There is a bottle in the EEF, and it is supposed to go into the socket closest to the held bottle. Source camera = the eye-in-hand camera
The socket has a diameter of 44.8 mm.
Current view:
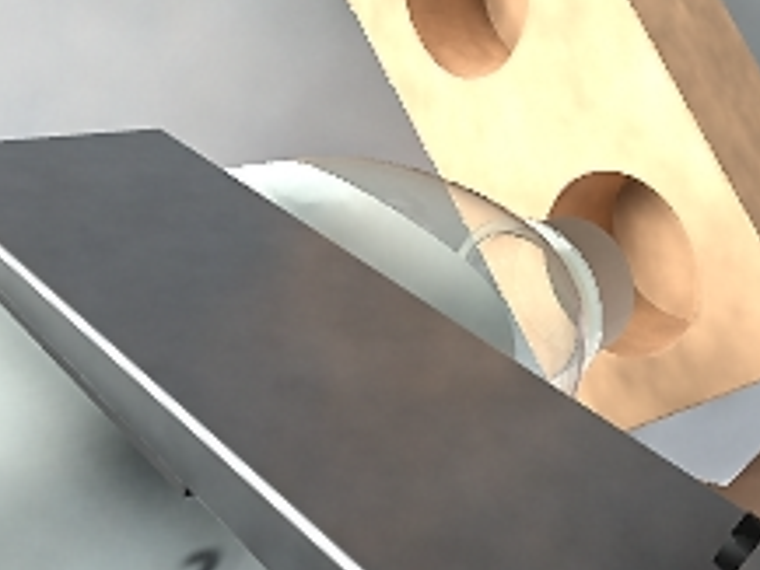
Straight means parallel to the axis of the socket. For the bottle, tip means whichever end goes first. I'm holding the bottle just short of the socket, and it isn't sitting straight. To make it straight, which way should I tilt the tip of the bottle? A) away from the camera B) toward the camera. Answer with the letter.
B

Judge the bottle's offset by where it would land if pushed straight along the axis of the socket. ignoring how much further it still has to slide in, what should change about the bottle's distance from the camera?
make it closer

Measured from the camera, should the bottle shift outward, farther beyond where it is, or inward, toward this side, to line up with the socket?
Inward
